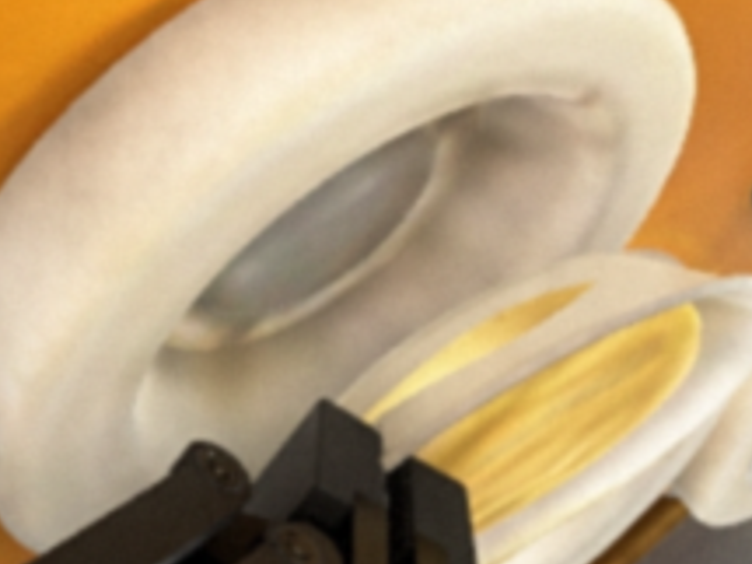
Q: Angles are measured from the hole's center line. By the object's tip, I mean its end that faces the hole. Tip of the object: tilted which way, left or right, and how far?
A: 6° to the right
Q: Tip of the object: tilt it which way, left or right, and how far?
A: 6° to the left
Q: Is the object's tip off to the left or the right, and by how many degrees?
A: The right, 6°
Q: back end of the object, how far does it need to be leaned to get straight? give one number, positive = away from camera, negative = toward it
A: -3°
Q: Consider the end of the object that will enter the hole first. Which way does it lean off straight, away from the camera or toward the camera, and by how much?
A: Toward the camera, 3°
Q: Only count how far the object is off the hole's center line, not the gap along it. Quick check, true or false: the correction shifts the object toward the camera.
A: True
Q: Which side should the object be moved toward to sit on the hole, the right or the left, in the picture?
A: left
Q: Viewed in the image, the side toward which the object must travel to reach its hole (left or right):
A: Left
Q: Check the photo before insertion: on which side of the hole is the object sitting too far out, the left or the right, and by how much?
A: The right, 4.3 mm
